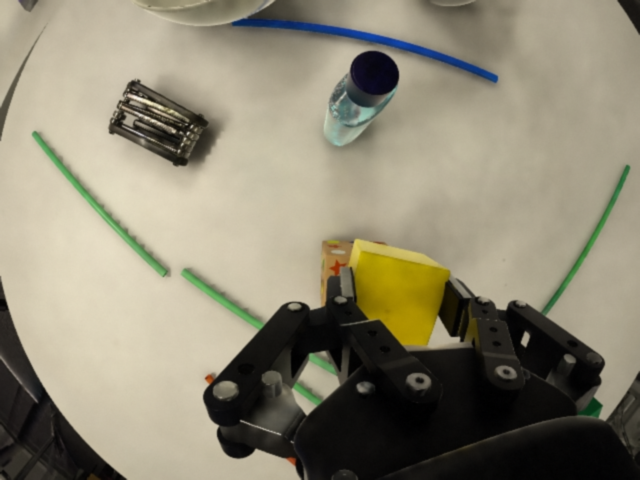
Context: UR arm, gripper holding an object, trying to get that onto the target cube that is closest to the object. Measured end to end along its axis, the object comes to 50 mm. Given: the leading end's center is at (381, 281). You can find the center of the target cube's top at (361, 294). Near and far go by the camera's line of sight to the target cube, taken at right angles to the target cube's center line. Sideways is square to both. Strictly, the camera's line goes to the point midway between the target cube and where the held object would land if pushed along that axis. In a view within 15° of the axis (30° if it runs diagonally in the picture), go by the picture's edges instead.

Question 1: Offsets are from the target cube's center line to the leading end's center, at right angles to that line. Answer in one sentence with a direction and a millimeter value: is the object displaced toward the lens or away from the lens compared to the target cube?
It is displaced 3.6 mm toward the lens.
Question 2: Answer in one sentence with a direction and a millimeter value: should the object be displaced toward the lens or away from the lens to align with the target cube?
It should be displaced 3.6 mm away from the lens.
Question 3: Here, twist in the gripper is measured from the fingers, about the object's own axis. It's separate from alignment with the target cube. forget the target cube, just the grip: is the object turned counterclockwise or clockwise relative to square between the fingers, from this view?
clockwise
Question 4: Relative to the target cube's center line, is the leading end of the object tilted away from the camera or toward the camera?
away
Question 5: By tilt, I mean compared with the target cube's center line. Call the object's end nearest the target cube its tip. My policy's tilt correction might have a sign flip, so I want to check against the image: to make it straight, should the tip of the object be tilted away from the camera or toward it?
The tip should be tilted toward the camera.
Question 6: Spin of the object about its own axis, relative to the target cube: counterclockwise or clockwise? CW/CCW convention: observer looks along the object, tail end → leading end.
clockwise
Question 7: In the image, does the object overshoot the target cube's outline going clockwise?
Yes.
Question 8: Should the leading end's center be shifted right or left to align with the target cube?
left
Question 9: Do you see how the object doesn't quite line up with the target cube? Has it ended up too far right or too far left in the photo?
It's ended up too far right.
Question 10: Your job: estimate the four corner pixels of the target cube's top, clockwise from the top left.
(325, 255), (403, 258), (393, 328), (321, 326)
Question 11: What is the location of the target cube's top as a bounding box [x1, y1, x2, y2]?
[321, 255, 403, 328]
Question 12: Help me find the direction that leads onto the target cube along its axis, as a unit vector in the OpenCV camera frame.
[-0.01, -0.19, 0.98]
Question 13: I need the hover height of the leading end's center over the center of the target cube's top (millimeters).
4.6 mm
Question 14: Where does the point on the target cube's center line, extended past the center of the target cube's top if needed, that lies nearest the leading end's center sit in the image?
(362, 296)
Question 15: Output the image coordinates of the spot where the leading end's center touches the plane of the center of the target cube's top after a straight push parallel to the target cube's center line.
(380, 279)
